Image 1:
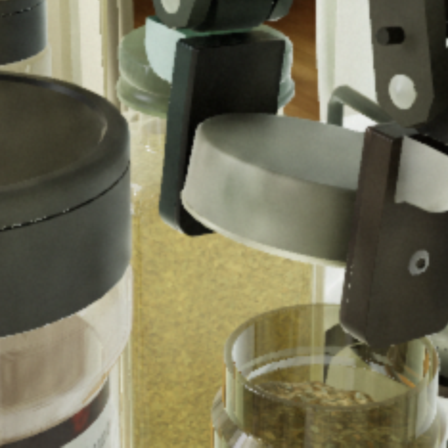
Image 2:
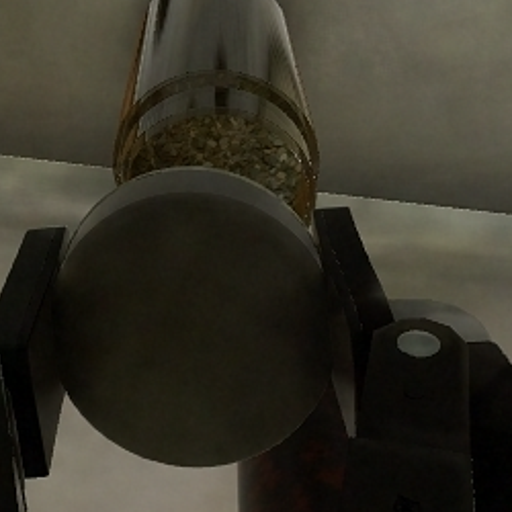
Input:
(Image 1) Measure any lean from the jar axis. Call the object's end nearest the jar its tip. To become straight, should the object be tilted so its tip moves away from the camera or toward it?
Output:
It should be tilted so its tip moves away from the camera.
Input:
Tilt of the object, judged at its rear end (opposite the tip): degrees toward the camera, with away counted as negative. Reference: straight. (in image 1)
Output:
-8°
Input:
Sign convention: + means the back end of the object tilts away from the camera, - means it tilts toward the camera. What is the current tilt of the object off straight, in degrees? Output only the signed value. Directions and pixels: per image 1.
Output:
+8
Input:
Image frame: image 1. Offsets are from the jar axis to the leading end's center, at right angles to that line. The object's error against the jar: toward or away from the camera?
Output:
Away
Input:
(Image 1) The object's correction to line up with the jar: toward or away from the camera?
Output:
Toward
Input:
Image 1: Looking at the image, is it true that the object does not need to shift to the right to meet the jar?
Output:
No
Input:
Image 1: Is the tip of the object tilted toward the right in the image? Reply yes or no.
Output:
no
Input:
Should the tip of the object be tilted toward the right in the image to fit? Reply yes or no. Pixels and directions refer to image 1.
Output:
yes
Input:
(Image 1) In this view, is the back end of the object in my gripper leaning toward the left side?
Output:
No
